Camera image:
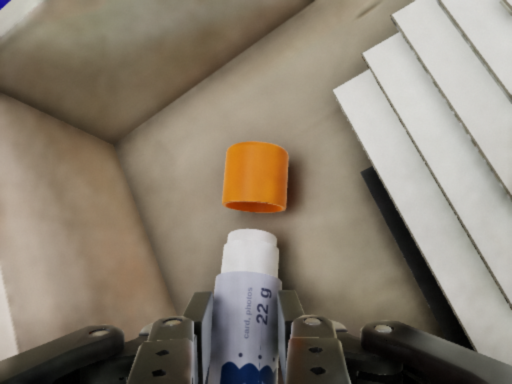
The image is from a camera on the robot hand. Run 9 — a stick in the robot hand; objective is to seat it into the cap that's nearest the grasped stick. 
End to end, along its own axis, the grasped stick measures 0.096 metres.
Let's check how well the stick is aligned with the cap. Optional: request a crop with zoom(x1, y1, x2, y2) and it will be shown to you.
zoom(130, 144, 370, 384)
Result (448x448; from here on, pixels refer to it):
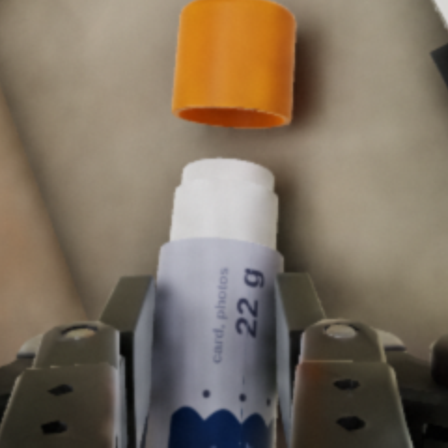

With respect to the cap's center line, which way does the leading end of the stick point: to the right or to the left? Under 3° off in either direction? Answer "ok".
ok

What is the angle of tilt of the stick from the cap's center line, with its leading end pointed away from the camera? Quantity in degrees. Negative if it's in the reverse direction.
15

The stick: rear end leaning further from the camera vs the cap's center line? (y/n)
No

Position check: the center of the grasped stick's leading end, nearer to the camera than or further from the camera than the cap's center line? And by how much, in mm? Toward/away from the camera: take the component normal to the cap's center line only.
Unclear from this view: probably between 3.0 mm further and 13.0 mm further. A closer look or another angle would help.
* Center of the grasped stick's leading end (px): (228, 175)
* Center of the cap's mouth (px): (231, 118)
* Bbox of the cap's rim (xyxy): [177, 107, 284, 127]
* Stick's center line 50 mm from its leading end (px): (208, 413)
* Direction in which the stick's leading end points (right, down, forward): [0.07, -0.89, 0.45]
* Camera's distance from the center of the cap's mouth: 17.4 cm
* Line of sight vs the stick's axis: 69°
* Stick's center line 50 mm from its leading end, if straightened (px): (212, 410)
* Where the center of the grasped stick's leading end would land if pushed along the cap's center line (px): (232, 122)
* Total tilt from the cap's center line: 15°
